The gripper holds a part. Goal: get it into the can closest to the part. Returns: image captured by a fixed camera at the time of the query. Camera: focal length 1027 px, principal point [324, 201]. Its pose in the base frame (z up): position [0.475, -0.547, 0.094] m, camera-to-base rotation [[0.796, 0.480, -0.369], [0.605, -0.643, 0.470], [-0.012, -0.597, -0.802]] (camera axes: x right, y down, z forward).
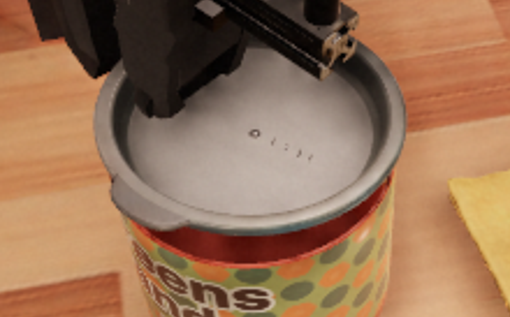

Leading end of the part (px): [252, 131]
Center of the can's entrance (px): [253, 147]
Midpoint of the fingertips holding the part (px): [160, 66]
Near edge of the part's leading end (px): [263, 230]
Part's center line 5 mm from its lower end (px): [251, 114]
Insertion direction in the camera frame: [0.01, 0.60, 0.80]
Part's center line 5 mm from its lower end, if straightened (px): [250, 115]
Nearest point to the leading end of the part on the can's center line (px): [251, 131]
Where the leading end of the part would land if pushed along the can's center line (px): [253, 147]
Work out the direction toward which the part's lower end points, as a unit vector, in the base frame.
[0.00, -0.08, -1.00]
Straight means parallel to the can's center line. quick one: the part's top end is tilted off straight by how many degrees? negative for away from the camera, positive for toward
-3°
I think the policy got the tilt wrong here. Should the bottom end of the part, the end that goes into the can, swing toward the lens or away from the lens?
away
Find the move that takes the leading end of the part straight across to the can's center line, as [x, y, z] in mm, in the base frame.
[-0.1, -0.2, 0.0]
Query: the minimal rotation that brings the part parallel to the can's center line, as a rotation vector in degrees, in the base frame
[5, 0, 0]
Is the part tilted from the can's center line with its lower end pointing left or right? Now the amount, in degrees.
Left, 3°
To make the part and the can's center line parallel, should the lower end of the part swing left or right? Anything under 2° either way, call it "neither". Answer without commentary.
Right
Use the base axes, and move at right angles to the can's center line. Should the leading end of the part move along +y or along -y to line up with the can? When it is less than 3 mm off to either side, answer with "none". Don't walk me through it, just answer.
none
